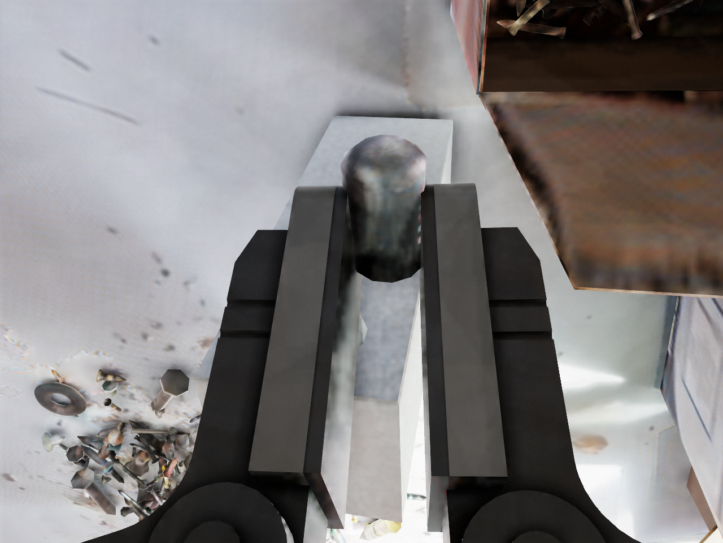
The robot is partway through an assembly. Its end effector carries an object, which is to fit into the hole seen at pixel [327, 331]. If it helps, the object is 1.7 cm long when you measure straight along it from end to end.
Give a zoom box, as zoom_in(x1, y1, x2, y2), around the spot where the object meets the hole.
zoom_in(260, 50, 690, 480)
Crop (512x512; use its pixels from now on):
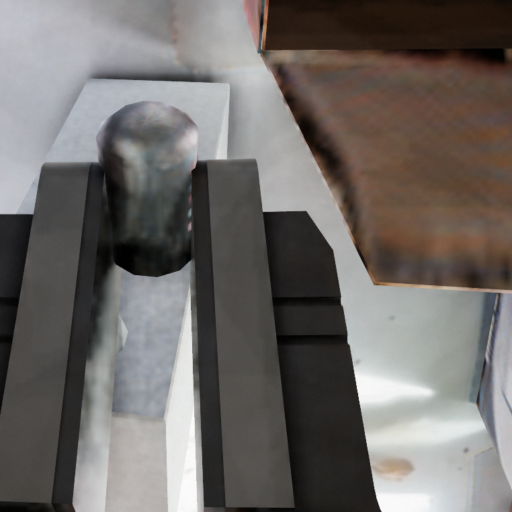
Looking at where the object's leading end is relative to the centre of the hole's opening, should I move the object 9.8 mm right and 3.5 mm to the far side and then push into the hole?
Not yet. That move goes the wrong way. Swing the object's rear end 7° to the far side, pivoting on its leading end. Shift the object 9.8 mm left and 3.5 mm to the far side. Then guide it straight in.
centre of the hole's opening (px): (81, 335)
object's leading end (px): (152, 244)
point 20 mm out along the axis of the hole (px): (65, 213)
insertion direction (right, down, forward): [0.06, 0.78, 0.63]
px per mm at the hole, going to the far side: 5.2
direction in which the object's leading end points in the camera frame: [0.07, 0.69, 0.72]
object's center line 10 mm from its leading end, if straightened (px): (150, 170)
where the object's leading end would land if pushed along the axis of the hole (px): (156, 348)
